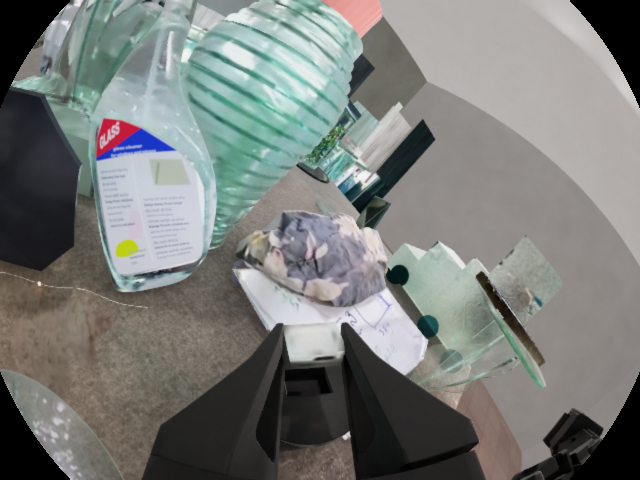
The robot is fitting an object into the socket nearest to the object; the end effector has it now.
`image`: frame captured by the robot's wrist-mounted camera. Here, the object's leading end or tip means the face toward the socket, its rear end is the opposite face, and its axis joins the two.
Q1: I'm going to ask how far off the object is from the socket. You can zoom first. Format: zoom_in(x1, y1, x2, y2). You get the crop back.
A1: zoom_in(270, 300, 400, 430)
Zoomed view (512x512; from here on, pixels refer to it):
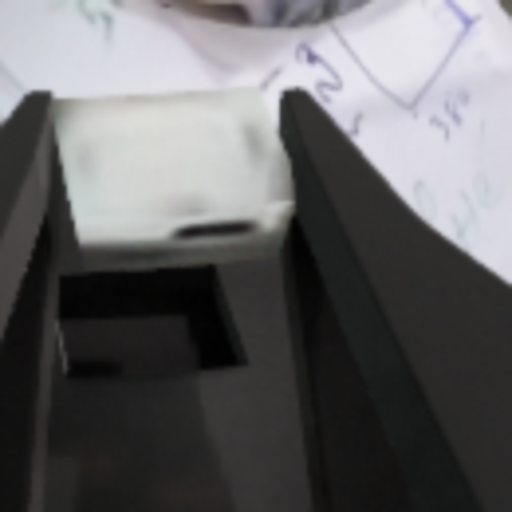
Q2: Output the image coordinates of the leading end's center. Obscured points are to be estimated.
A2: (172, 211)
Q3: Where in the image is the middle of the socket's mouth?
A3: (145, 321)
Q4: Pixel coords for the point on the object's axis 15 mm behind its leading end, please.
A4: (172, 158)
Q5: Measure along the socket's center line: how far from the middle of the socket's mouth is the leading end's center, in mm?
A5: 28.8 mm
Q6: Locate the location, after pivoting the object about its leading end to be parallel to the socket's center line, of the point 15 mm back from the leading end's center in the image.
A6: (172, 156)
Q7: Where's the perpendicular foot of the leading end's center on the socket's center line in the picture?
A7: (139, 250)
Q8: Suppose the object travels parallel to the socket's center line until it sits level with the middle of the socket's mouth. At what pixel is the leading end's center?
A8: (172, 288)
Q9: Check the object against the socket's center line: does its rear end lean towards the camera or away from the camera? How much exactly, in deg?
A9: towards, 1 deg
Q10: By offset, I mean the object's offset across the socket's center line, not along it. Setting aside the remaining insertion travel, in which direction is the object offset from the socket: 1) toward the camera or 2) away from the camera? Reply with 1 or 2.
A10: 2
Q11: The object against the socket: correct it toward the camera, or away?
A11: toward the camera
